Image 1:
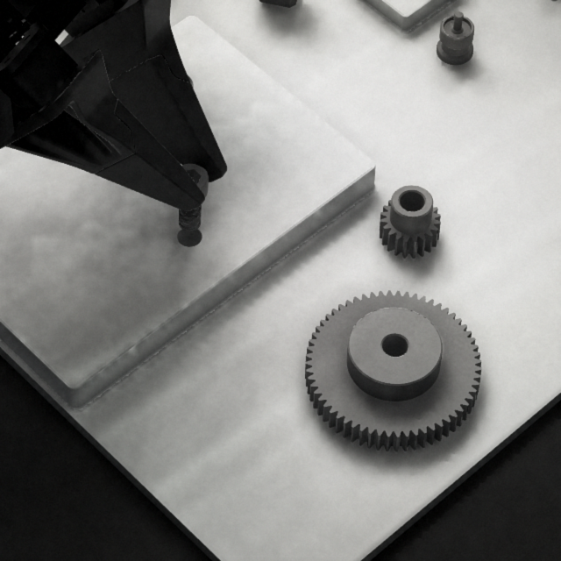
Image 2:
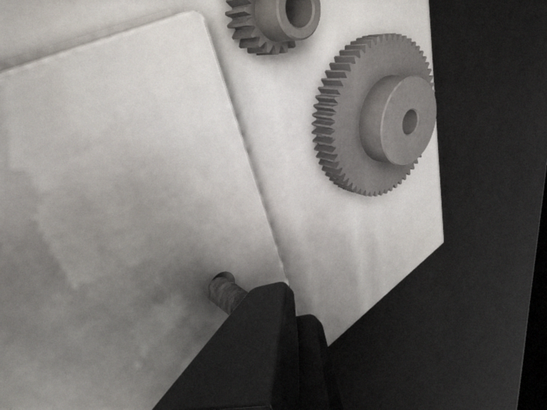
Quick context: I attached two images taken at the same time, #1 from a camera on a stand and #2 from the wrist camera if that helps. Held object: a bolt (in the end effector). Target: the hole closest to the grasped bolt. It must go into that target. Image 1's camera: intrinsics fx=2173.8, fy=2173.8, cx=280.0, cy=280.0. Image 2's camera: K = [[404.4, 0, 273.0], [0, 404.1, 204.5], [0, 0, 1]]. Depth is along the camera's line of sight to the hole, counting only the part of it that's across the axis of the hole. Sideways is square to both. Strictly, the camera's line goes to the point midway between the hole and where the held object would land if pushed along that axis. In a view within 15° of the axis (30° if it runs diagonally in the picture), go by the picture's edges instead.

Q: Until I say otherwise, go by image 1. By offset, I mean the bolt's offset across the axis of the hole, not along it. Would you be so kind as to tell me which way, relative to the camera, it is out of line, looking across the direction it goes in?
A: Away from the camera

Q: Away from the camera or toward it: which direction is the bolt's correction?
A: Toward the camera.

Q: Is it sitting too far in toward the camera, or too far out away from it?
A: Too far out away from it
